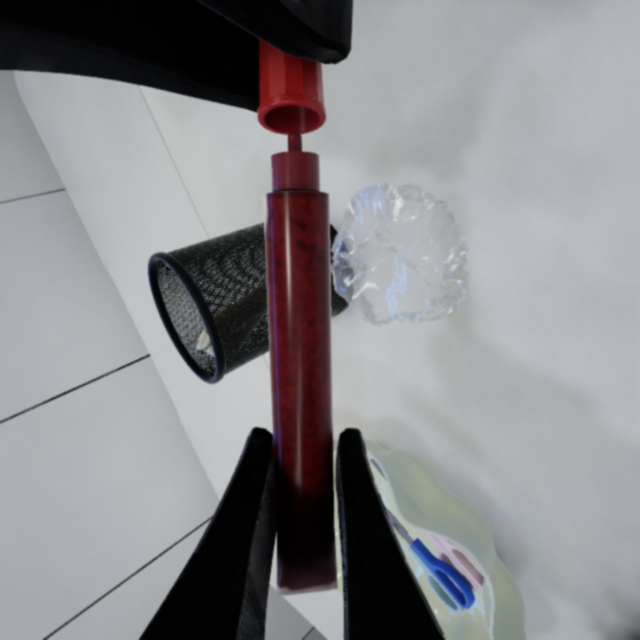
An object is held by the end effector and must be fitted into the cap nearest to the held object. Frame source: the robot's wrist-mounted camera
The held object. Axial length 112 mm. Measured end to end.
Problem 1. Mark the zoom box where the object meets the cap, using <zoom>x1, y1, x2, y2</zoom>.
<zoom>140, 50, 420, 330</zoom>
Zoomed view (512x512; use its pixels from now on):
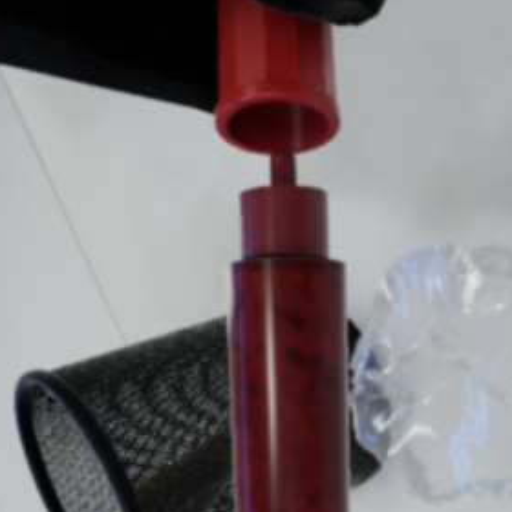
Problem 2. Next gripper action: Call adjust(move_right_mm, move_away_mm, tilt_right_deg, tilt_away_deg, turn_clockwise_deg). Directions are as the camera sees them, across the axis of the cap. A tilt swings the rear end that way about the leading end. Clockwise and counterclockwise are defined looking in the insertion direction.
adjust(-0.4, -0.1, 0, -10, 0)
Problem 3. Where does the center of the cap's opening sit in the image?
(278, 127)
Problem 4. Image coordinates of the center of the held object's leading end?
(282, 147)
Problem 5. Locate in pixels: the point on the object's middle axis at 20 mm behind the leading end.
(287, 323)
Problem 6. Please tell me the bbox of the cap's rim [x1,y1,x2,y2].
[226, 100, 328, 151]
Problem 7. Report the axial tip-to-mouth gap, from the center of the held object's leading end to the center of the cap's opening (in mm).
2
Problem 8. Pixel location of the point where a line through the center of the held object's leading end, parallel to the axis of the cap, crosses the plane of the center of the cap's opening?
(281, 127)
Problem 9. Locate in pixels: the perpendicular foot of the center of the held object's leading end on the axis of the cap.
(278, 147)
